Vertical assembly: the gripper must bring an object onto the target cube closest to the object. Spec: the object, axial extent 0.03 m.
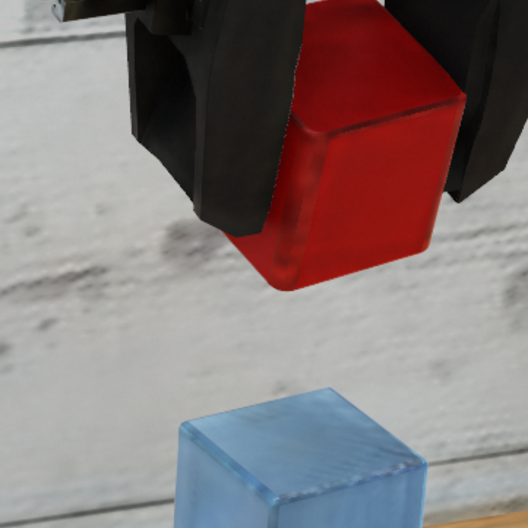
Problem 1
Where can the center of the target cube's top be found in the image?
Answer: (303, 439)
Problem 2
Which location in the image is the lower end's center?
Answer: (305, 217)
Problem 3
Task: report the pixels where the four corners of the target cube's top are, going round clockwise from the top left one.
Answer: (175, 419), (331, 382), (432, 460), (273, 501)
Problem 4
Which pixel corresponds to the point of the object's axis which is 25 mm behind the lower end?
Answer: (335, 87)
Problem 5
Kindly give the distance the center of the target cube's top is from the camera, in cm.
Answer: 55.4 cm
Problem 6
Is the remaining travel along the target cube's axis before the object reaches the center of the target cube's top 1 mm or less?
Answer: No
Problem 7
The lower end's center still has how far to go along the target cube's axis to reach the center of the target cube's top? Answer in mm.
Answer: 36.1 mm
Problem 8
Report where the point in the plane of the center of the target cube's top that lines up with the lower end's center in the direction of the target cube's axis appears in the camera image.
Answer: (290, 426)
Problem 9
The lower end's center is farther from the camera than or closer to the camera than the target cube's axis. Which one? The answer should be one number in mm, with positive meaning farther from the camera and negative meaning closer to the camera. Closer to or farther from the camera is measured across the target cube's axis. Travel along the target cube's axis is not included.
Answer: 4.3
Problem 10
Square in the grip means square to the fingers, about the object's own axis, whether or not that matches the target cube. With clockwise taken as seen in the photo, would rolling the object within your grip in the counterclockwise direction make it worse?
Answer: Yes
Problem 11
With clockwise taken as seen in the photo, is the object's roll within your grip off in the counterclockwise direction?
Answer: Yes
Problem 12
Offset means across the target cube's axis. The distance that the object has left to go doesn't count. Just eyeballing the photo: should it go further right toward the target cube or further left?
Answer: It should go further right.
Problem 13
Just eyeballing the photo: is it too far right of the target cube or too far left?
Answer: It's too far left.
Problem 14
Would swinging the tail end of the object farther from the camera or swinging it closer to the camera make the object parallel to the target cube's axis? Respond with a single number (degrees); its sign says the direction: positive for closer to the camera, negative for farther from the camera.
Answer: -14
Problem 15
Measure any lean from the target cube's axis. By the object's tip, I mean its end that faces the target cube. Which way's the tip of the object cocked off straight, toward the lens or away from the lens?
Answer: Away
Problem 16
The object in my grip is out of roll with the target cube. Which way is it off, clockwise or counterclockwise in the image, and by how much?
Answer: Counterclockwise, by 3°.
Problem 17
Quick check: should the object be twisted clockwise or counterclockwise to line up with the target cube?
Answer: clockwise
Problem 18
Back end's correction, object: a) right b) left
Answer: b
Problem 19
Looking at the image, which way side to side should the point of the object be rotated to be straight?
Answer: Right
